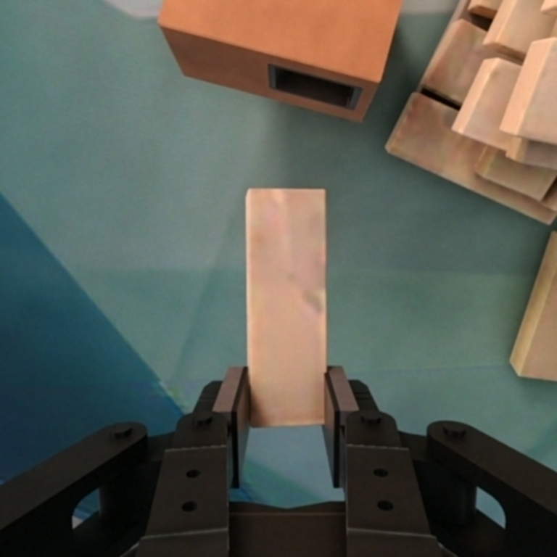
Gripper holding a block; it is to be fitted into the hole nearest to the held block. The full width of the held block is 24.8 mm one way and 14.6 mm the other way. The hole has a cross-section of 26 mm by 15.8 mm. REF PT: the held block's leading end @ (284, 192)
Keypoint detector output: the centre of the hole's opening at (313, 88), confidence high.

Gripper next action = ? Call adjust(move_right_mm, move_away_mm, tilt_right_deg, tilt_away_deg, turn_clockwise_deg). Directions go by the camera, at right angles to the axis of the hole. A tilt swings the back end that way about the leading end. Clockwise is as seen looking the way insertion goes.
adjust(0.2, 0.2, -16, -1, -8)
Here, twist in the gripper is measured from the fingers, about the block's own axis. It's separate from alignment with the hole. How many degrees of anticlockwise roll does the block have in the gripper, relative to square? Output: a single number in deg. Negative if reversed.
-8
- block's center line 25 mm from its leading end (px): (285, 268)
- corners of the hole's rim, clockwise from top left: (274, 67), (355, 88), (348, 107), (275, 88)
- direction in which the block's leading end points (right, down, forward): [-0.01, -1.00, -0.02]
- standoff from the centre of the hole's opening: 36 mm
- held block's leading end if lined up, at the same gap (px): (285, 192)
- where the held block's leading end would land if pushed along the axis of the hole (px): (312, 87)
